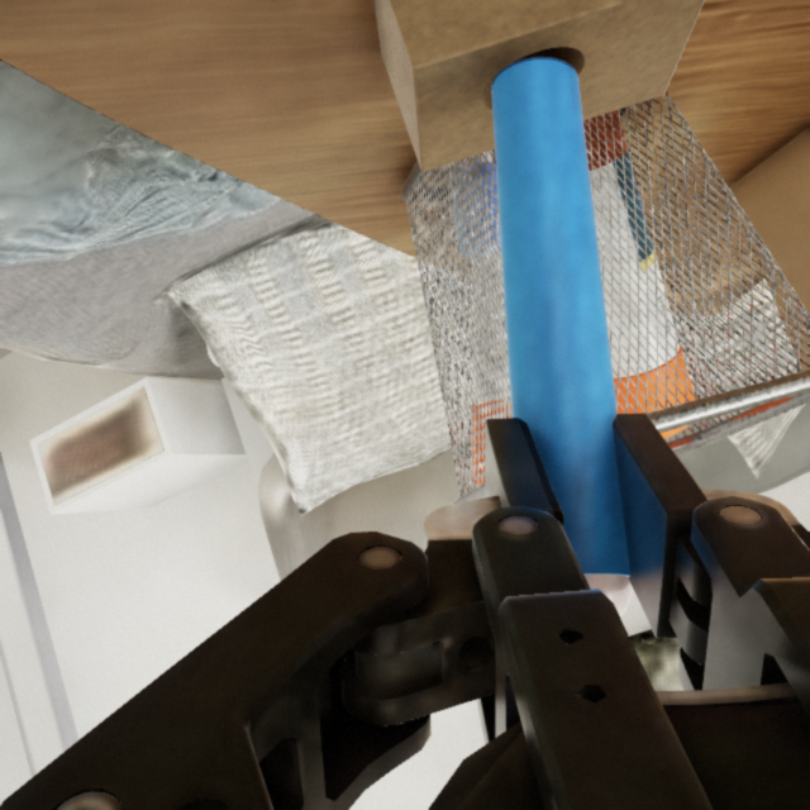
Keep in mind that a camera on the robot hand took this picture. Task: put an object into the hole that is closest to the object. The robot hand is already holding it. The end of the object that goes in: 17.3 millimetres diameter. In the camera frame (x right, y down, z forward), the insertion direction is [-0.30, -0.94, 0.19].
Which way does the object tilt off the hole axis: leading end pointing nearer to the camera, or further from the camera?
Further

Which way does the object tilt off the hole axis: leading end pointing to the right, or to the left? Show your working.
Leading end at (534, 85)
50 mm back along its center line: (555, 318)
If it were straight, that would be at (621, 318)
The difference has a component of 60.4 px to the left
At about 5.54 px/mm, that's 60.4 / 5.54 = 10.9 mm
Its back end leans asin(10.9 / 50) = 13° that way, so its leading end points to the right
Answer: Right

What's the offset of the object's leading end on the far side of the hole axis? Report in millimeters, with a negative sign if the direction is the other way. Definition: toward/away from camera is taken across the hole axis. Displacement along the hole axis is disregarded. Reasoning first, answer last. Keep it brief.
Leading end at (534, 85), hole at (533, 80)
Gap along the axis ≈ 7.4 mm
Pushed straight in, it lands at (522, 52)
Its miss has a component of 29.6 px nearer to the camera
Scale that way ≈ 2.24 px/mm
Offset = 29.6 / 2.24 = 13.2 mm
Answer: -13.2

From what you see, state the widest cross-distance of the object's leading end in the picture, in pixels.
88

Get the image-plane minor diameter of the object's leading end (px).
54

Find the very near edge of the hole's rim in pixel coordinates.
(524, 56)

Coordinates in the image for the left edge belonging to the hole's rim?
(482, 102)

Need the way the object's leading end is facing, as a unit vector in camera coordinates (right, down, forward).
[-0.03, -0.95, 0.32]

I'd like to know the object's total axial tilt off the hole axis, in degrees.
17
